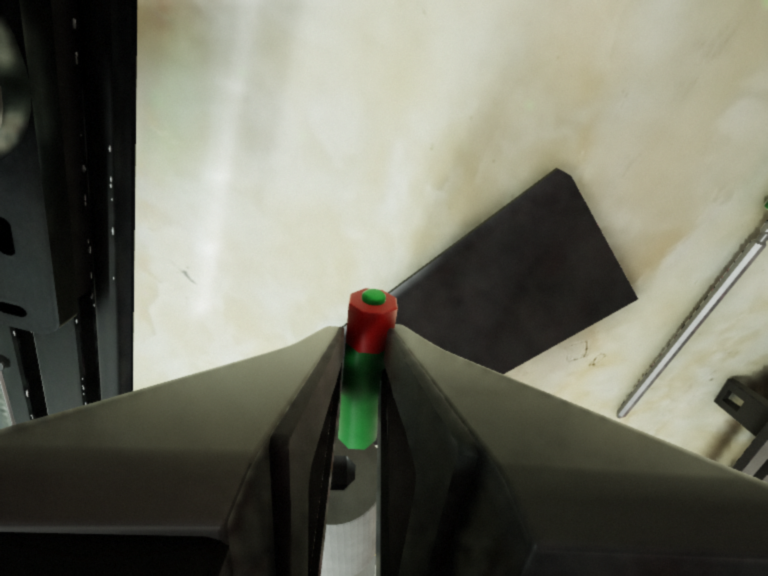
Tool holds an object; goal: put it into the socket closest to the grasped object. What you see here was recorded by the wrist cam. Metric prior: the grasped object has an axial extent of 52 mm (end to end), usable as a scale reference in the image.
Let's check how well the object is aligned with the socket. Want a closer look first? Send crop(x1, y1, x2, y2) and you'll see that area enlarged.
crop(220, 300, 470, 550)
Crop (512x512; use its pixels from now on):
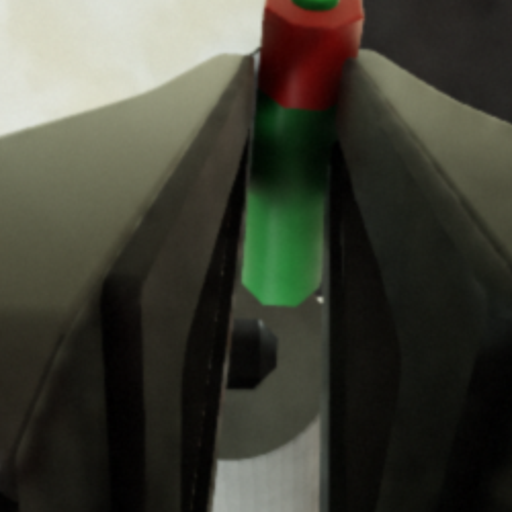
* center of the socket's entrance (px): (241, 352)
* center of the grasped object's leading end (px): (281, 273)
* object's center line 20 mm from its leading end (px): (292, 180)
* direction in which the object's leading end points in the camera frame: [-0.12, 0.87, 0.47]
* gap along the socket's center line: 27.3 mm
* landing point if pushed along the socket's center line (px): (281, 372)
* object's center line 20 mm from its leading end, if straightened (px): (281, 182)
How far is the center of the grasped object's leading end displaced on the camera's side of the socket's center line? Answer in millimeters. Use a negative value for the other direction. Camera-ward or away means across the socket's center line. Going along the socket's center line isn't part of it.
4.3
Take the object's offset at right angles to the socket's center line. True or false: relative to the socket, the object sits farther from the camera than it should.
False
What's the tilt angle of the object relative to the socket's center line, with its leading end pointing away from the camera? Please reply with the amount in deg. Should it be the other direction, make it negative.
-1.1
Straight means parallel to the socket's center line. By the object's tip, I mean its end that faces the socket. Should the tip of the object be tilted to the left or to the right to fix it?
The tip should be tilted to the right.
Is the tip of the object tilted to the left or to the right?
The tip is tilted to the left.
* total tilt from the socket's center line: 4.7°
